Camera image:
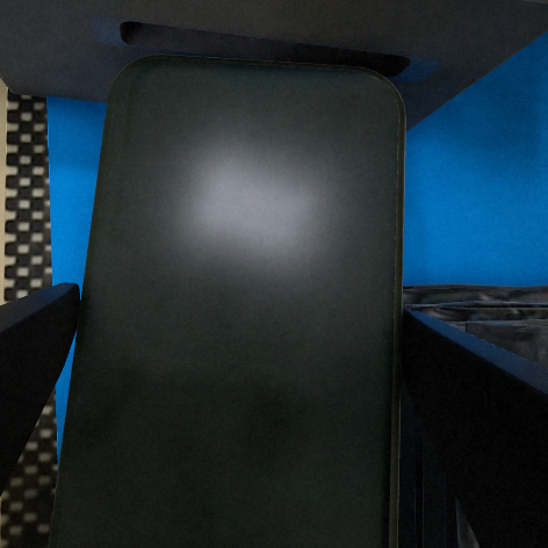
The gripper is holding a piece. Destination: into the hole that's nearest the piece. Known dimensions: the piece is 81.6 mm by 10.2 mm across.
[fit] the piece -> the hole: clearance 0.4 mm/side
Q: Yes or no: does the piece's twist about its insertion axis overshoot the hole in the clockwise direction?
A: No
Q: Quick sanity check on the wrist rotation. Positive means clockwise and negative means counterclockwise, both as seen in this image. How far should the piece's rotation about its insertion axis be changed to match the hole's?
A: 6°
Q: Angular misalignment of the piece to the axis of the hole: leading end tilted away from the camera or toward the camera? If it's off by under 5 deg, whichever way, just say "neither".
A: neither
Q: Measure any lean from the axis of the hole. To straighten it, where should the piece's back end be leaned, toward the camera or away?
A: It should be leaned away from the camera.
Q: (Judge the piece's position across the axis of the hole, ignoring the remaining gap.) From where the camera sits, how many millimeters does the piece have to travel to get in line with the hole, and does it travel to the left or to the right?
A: 2.1 mm, to the right
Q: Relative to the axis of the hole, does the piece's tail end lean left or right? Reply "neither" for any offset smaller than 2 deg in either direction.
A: neither
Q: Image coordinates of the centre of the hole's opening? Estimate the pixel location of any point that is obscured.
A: [265, 50]
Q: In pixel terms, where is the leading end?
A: [256, 66]
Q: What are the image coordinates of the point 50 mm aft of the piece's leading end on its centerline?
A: [243, 237]
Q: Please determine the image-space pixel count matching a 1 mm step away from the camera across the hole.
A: 2.1
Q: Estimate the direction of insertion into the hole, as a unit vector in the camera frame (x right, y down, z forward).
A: [0.09, -0.99, 0.08]
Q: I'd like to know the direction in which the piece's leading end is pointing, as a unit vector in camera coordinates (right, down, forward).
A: [0.09, -0.98, 0.15]
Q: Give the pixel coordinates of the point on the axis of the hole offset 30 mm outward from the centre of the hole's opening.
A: [256, 153]
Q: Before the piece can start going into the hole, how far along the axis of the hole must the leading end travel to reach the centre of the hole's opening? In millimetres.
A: 4.7 mm
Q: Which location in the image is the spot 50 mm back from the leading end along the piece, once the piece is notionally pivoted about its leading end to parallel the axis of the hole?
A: [242, 240]
